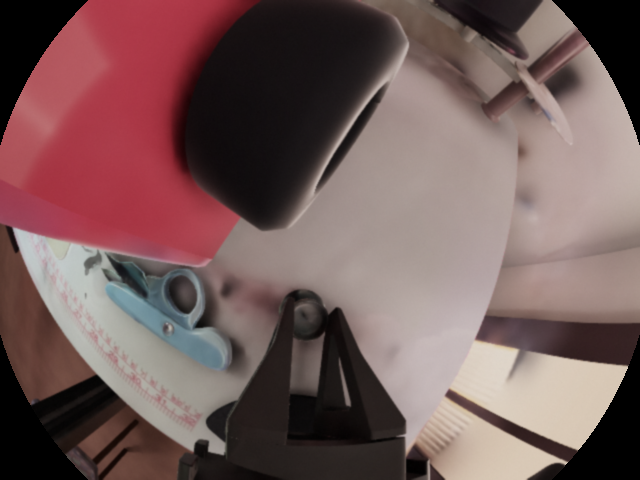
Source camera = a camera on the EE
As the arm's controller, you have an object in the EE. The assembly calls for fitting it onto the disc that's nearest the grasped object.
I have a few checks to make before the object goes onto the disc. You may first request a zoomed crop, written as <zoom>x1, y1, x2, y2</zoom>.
<zoom>250, 280, 350, 380</zoom>
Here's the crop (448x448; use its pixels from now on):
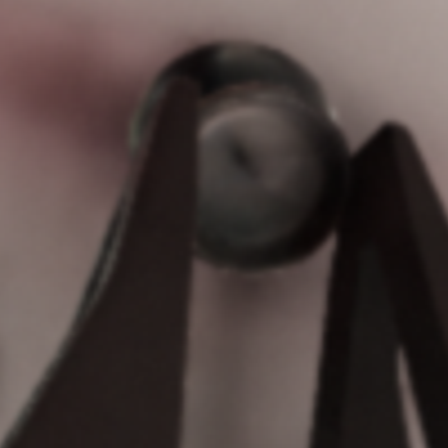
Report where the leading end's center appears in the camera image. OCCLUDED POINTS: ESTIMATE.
(254, 178)
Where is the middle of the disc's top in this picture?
(236, 146)
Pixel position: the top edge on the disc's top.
(235, 42)
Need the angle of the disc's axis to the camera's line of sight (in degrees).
10°
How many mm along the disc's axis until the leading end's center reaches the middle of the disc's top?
Unclear from nearly end-on: roughly 0 to 10 mm. A side view would help.
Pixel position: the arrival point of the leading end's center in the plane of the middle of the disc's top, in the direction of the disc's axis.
(251, 173)
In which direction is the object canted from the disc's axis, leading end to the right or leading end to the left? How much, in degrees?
Unclear from this view: somewhere between 30° left and 2° right. I'd look again from closer, or from another side.
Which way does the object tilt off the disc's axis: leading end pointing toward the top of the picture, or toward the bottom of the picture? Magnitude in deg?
Can't tell exactly from this view: somewhere between 10° up and 23° down. I'd look again from closer, or from another side.
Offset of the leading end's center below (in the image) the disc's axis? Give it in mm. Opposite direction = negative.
4
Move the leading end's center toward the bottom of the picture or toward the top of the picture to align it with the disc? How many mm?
Up, 4 mm
